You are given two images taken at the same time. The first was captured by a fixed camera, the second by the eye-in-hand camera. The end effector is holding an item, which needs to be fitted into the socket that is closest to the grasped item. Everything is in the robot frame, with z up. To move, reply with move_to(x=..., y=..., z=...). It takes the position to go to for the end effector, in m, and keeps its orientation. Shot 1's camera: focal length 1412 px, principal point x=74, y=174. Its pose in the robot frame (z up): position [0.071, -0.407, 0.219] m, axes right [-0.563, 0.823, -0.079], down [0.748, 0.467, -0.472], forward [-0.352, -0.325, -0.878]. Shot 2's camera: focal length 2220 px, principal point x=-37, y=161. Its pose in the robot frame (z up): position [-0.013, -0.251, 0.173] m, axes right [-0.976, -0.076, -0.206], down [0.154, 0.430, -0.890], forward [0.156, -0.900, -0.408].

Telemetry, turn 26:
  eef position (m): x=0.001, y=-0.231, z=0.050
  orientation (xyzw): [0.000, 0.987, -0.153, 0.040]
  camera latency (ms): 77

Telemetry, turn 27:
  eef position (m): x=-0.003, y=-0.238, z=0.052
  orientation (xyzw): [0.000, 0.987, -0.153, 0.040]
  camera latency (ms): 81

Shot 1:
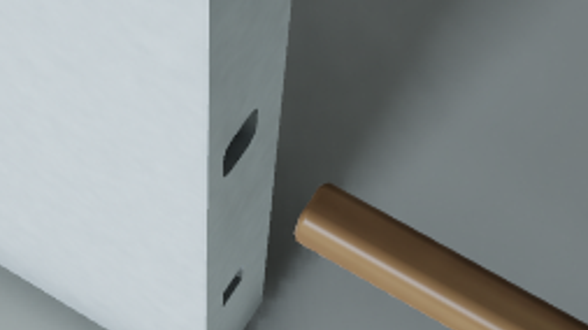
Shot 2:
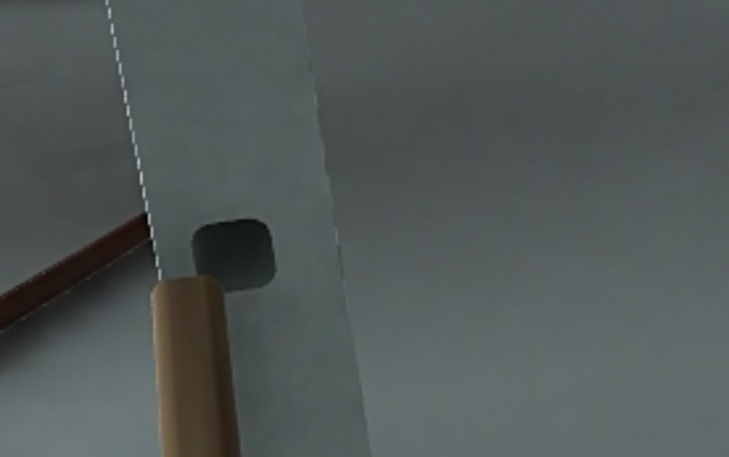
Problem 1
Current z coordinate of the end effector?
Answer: 0.052
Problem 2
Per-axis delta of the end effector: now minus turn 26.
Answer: x=-0.004, y=-0.007, z=0.002
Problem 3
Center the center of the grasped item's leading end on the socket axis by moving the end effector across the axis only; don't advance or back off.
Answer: move_to(x=-0.007, y=-0.238, z=0.050)
